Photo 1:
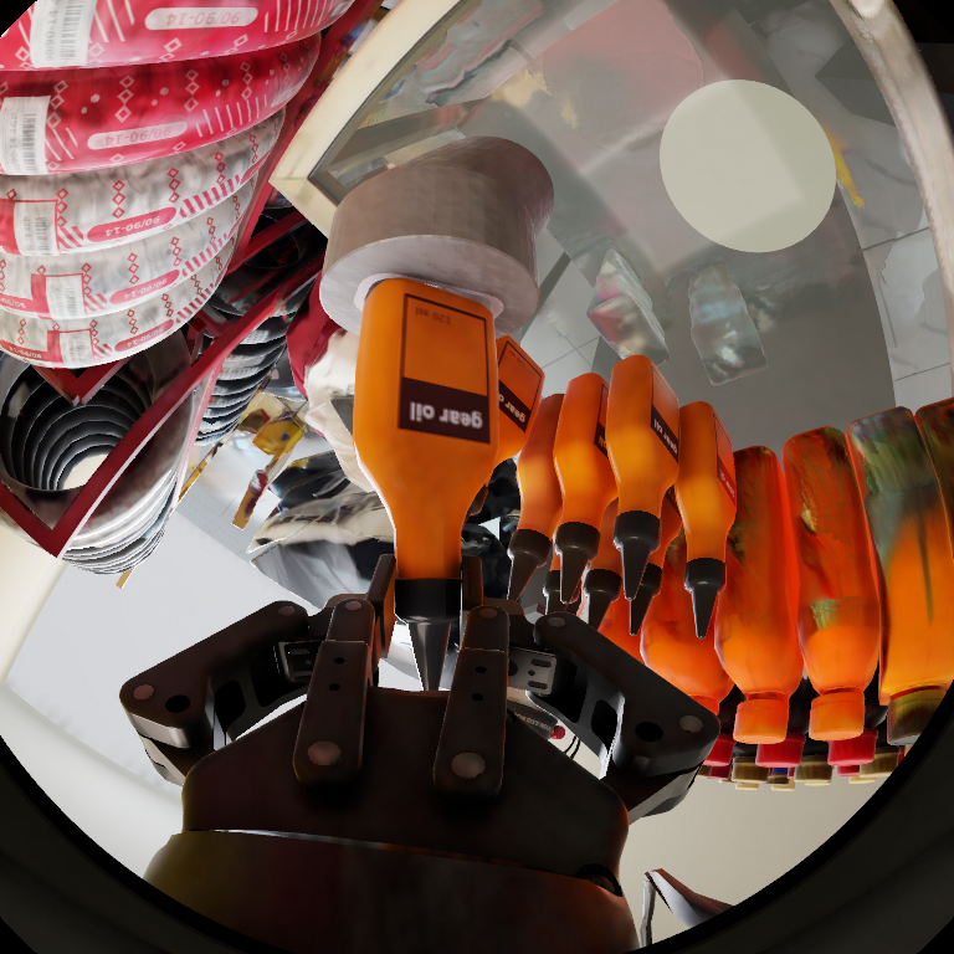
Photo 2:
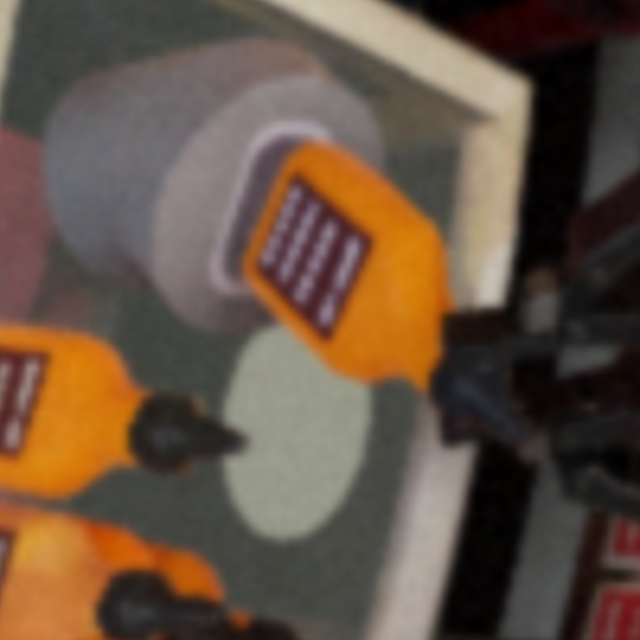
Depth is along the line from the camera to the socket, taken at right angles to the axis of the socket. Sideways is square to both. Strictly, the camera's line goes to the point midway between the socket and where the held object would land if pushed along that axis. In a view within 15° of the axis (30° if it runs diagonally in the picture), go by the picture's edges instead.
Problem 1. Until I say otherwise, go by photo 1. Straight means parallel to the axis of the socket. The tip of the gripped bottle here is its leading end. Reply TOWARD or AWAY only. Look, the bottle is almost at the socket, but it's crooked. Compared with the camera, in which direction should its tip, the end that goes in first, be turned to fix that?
TOWARD
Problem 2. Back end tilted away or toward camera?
toward
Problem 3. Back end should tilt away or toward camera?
away
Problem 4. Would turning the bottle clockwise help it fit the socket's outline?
No.
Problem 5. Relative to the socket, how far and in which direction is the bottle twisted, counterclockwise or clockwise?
It's twisted 7.5° clockwise.
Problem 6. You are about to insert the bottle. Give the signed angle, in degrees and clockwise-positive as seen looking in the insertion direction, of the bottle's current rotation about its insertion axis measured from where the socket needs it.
+7.5°
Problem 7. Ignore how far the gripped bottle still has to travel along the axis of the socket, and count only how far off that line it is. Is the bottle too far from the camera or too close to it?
Too close to the camera, by 6 mm.
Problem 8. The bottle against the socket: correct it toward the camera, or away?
away
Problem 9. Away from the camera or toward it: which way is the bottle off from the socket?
toward
